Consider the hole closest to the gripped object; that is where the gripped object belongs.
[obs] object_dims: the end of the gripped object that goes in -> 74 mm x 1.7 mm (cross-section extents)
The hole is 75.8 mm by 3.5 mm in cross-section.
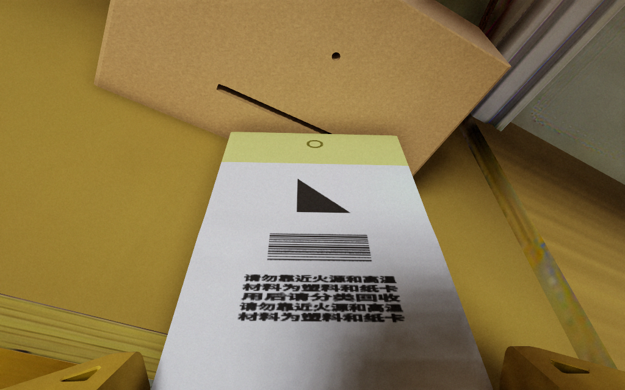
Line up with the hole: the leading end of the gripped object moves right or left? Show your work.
Leading end at (314, 134), hole at (297, 122)
Gap along the axis ≈ 6.4 mm
Pushed straight in, it lands at (314, 126)
Its miss has a component of 16.8 px right
Scale that way ≈ 2.2 px/mm
Offset = 16.8 / 2.2 = 7.6 mm
=> Left
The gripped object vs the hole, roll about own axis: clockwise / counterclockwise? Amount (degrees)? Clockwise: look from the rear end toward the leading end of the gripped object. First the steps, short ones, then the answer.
Across its leading end, its midline runs from (236, 132) to (391, 136)
Matched to the hole, that would run from (242, 100) to (379, 164)
So it's rolled about 26° counterclockwise
=> 26° counterclockwise
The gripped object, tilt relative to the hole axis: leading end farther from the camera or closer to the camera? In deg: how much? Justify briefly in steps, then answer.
Leading end at (314, 134)
50 mm back along its center line: (316, 203)
If it were straight, that would be at (317, 213)
The difference has a component of 9.7 px closer to the camera
At about 2.03 px/mm, that's 9.7 / 2.03 = 4.8 mm
Its rear end leans asin(4.8 / 50) = 6° that way, so its leading end points farther from the camera
=> 6° farther
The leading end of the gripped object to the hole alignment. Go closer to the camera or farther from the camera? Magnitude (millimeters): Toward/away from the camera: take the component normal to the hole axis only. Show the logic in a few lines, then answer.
Leading end at (314, 134), hole at (297, 122)
Gap along the axis ≈ 6.4 mm
Pushed straight in, it lands at (314, 126)
Its miss has a component of 4.6 px farther from the camera
Scale that way ≈ 1.87 px/mm
Offset = 4.6 / 1.87 = 2.5 mm
=> 2.5 mm closer
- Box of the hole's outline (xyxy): [215, 83, 369, 155]
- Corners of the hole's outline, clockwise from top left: (218, 83), (369, 150), (365, 155), (215, 90)
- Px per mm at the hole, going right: 2.2
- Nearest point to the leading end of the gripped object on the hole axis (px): (297, 129)
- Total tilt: 6°
